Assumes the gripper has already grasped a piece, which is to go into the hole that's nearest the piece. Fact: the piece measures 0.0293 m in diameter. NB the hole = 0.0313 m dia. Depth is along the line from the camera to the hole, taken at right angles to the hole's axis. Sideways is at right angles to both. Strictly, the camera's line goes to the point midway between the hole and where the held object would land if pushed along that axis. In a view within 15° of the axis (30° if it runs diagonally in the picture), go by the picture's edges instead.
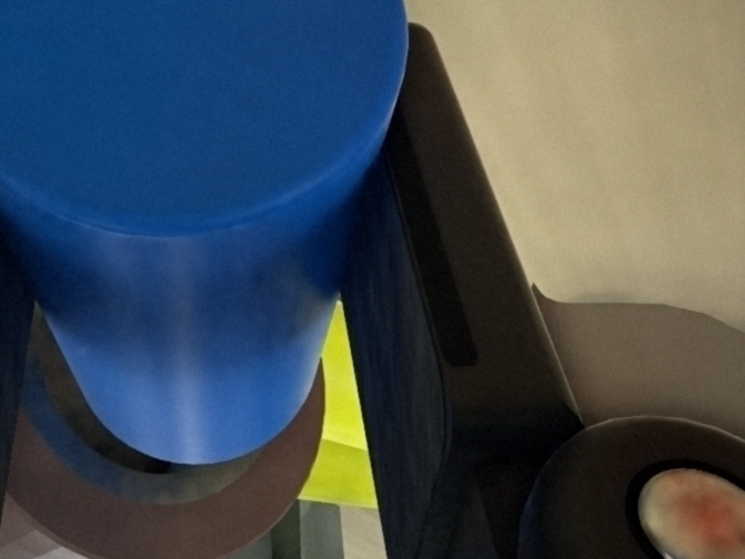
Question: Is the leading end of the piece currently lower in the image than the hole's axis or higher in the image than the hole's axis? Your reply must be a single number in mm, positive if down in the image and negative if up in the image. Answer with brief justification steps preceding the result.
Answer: Leading end at [195, 342], hole at [153, 352]
Gap along the axis ≈ 11.1 mm
Pushed straight in, it lands at [158, 369]
Its miss has a component of 16.4 px down in the image
Scale that way ≈ 7.68 px/mm
Offset = 16.4 / 7.68 = 2.1 mm
=> +2.1
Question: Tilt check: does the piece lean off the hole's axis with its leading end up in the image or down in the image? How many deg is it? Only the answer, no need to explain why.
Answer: down, 17°
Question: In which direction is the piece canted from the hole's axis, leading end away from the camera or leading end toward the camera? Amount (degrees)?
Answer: away, 22°
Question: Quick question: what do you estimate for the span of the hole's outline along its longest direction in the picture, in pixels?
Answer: 240 px
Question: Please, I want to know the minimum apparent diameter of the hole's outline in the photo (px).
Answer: 207 px
